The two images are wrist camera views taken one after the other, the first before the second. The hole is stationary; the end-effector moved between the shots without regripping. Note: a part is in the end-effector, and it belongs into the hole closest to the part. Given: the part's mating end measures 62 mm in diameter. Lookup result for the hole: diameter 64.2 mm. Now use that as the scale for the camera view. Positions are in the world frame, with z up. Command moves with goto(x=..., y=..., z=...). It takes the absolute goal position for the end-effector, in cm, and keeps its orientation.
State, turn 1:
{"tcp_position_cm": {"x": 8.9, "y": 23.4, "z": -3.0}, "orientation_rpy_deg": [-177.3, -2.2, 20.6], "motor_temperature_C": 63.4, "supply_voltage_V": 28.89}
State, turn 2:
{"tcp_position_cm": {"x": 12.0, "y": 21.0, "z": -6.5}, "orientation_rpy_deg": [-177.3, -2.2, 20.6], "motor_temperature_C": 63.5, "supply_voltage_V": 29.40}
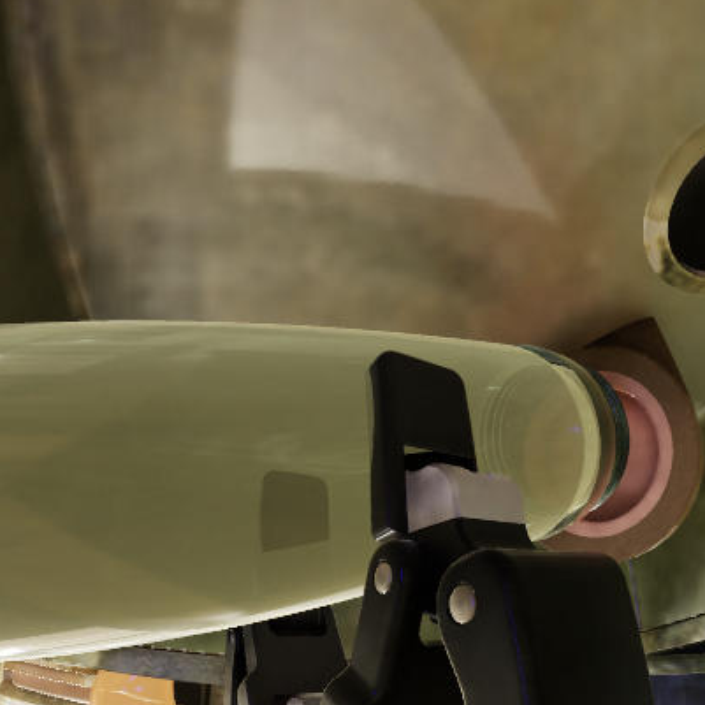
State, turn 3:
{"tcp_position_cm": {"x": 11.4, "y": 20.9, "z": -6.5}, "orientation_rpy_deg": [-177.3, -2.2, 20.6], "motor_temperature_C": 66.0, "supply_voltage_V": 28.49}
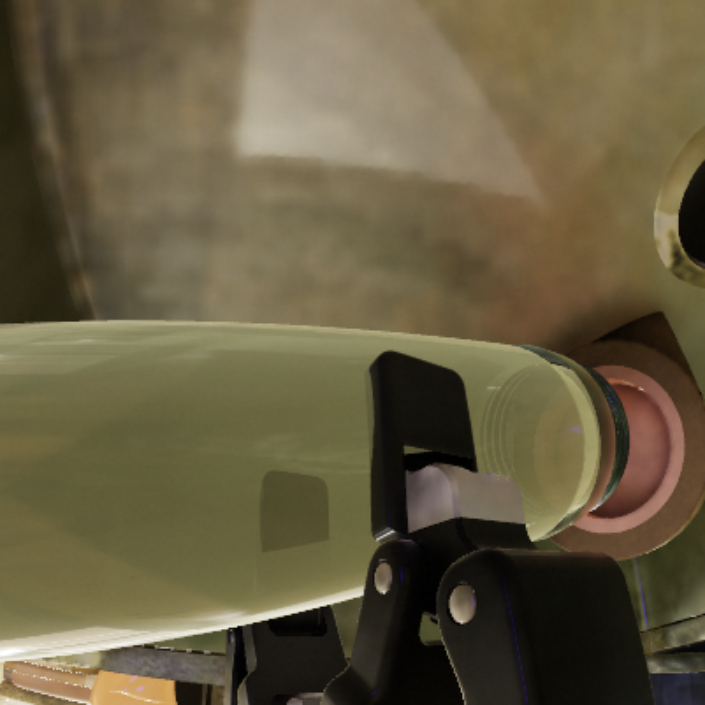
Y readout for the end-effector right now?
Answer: 20.9
